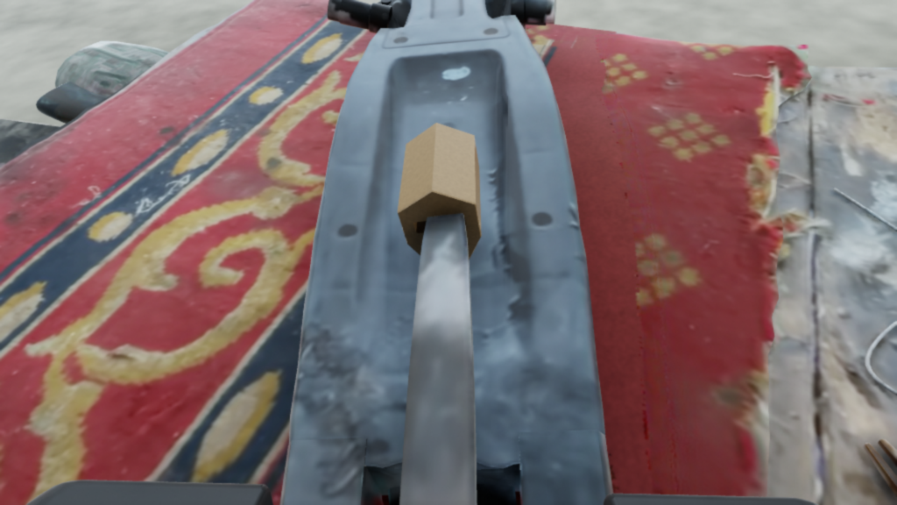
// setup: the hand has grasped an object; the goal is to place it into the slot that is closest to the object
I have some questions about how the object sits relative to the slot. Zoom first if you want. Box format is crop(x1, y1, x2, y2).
crop(340, 150, 540, 350)
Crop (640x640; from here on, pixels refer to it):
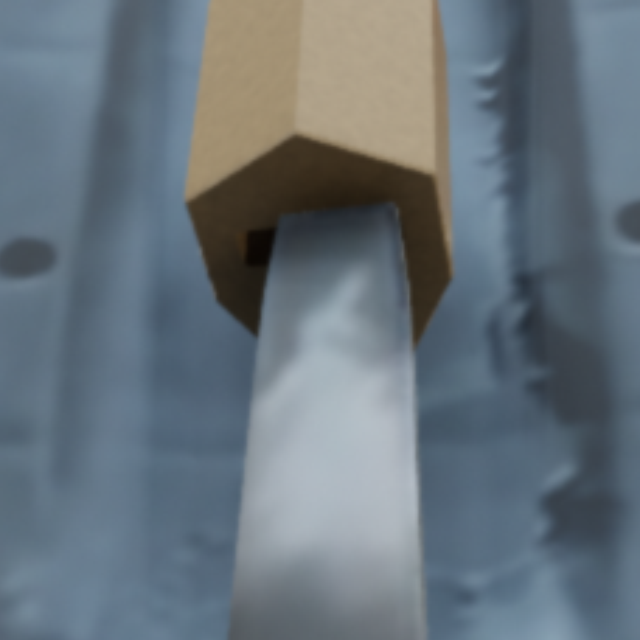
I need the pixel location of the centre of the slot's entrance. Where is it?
[321, 241]
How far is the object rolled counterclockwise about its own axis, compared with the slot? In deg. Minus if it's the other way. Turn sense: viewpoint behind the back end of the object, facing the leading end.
1
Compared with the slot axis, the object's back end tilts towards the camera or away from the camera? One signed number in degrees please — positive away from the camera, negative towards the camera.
5
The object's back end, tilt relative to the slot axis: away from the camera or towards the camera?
away
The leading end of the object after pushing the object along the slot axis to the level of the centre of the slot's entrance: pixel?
[338, 210]
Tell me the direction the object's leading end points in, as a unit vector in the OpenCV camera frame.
[0.02, -0.78, 0.62]
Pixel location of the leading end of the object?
[338, 213]
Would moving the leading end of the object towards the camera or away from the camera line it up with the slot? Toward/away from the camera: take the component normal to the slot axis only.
away
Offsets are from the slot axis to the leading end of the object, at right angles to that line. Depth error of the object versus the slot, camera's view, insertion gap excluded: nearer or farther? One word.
nearer
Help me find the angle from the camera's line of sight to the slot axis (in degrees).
43
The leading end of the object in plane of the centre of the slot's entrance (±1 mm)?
yes
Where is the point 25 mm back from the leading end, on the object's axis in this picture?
[333, 372]
